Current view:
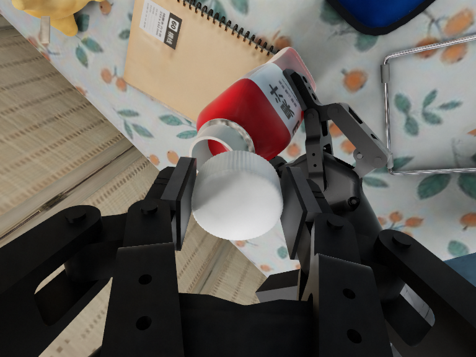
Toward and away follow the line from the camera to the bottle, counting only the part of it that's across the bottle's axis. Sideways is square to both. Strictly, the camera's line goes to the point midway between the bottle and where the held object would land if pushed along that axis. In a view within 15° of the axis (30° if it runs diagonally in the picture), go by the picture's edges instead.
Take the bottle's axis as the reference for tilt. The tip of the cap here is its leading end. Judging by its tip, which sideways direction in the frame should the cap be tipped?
Right

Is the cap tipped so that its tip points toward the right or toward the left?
Its tip points toward the left.

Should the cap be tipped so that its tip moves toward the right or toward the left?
Its tip should move toward the right.

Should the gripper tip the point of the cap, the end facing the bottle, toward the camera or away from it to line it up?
Toward the camera

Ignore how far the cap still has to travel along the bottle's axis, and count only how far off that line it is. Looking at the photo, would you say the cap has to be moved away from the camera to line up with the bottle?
Yes

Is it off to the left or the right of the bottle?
right
